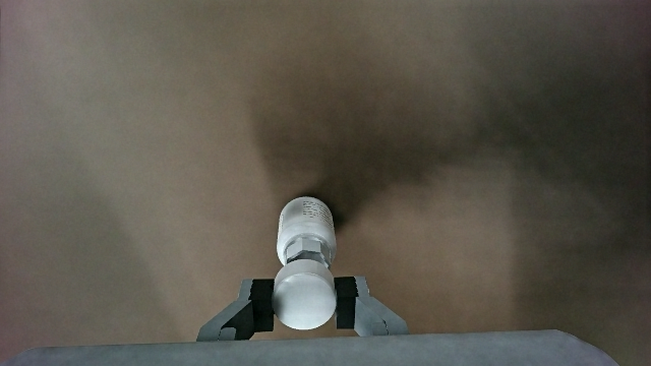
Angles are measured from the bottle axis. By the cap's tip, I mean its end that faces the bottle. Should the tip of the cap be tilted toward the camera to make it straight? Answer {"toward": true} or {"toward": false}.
{"toward": true}
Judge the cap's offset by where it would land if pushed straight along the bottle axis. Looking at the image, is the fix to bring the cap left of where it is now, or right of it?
The fix is to bring it right.
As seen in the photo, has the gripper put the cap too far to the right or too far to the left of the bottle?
It has put it too far to the left.
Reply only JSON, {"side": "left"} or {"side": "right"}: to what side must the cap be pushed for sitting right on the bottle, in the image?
{"side": "right"}
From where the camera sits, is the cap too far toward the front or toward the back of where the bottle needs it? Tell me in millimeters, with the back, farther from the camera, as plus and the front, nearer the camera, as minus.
+2.0 mm
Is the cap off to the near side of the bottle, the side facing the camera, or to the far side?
far
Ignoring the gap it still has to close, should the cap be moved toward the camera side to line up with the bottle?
Yes
